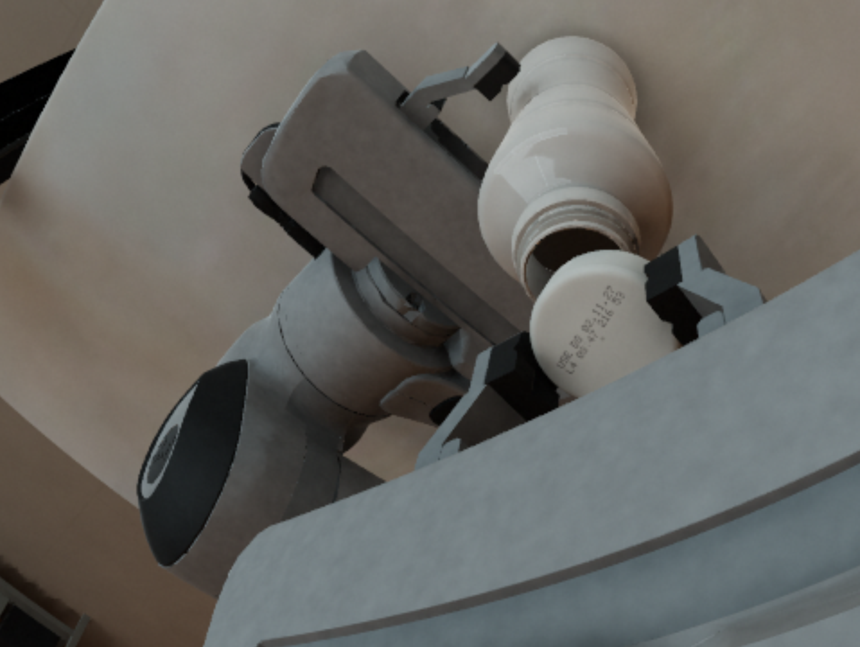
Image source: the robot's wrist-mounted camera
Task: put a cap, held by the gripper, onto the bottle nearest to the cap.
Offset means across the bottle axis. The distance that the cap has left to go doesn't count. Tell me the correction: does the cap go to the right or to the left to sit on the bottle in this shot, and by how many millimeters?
To the left, 8.8 millimeters
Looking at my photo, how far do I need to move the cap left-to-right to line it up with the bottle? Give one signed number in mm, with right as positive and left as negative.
-8.8 mm
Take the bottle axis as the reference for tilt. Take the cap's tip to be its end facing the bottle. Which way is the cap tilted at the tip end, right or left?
Right
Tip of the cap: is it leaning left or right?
Right.
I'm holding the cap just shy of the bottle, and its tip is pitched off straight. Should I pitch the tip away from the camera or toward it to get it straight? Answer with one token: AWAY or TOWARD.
TOWARD
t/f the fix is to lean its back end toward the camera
false
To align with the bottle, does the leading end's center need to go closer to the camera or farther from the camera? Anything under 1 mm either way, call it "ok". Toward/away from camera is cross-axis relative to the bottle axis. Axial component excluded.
ok
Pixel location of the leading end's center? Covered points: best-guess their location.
[612, 320]
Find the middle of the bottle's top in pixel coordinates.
[577, 274]
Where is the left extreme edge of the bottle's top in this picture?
[520, 278]
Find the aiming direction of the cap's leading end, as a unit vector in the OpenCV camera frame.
[0.26, -0.20, 0.94]
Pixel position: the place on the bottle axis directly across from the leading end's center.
[578, 323]
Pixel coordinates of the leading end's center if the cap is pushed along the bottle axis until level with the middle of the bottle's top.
[607, 271]
